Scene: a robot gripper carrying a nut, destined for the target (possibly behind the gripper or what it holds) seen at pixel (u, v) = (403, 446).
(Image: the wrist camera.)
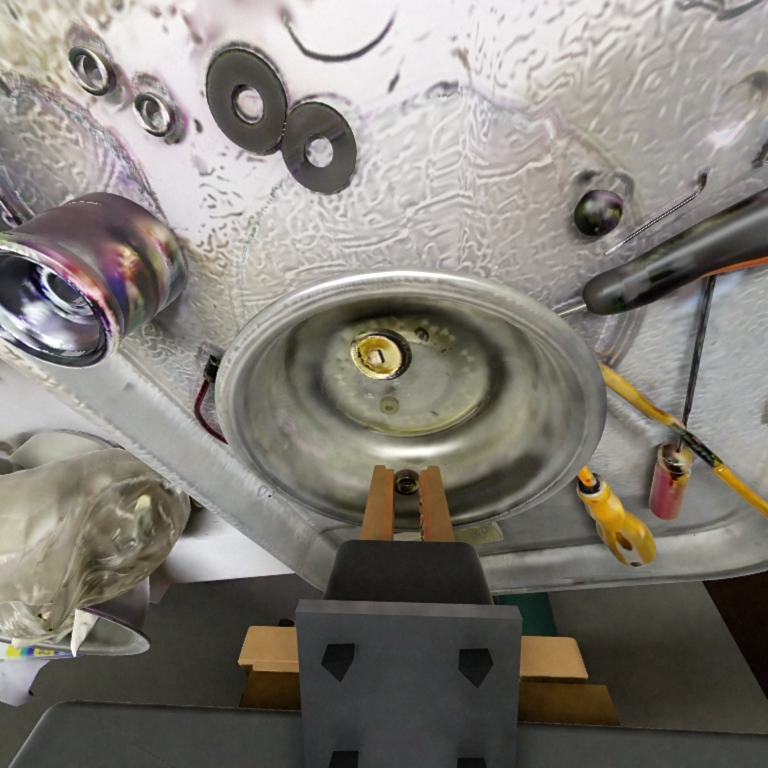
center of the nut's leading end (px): (406, 478)
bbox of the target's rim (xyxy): [230, 293, 588, 527]
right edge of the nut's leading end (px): (420, 478)
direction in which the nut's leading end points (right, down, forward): [0.05, -0.56, 0.83]
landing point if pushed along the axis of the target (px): (407, 457)
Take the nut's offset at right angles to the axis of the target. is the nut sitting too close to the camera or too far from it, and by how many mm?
too far from the camera, 6.8 mm
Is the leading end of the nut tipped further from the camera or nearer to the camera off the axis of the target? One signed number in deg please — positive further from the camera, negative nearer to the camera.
7.6
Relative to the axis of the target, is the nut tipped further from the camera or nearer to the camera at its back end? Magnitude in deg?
7.6° nearer
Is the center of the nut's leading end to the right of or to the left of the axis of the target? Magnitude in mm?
1.5 mm right
